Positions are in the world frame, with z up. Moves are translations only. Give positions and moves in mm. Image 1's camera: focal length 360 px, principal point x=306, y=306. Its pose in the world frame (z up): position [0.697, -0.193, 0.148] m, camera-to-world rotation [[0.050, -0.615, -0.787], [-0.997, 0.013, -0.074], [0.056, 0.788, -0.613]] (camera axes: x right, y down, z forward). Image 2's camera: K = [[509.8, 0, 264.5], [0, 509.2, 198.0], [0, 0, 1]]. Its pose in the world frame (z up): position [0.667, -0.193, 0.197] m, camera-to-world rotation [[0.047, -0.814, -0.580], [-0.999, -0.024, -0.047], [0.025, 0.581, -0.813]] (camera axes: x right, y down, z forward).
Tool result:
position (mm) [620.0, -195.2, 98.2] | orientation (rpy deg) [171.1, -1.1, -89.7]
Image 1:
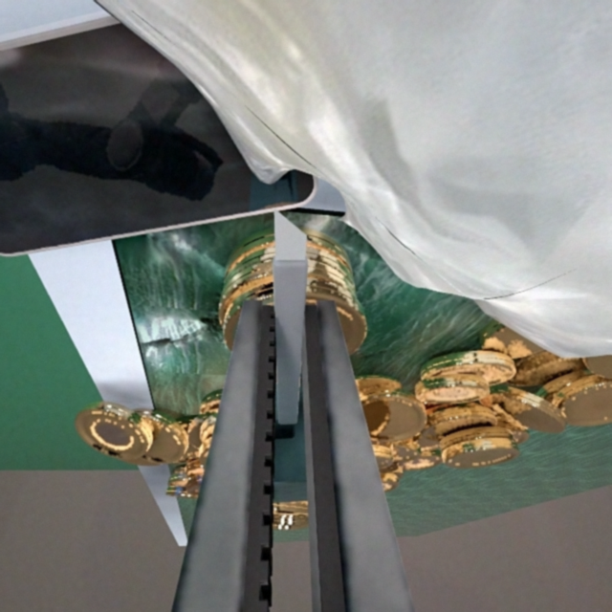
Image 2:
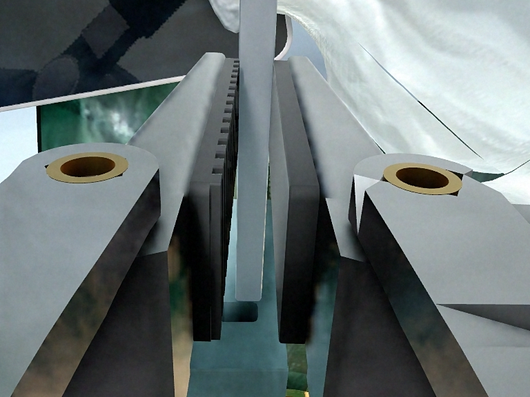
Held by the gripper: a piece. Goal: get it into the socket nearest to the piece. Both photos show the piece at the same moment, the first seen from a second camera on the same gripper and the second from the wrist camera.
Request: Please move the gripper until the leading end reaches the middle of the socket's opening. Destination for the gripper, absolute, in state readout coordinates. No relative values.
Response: [616.4, -192.6, 100.2]
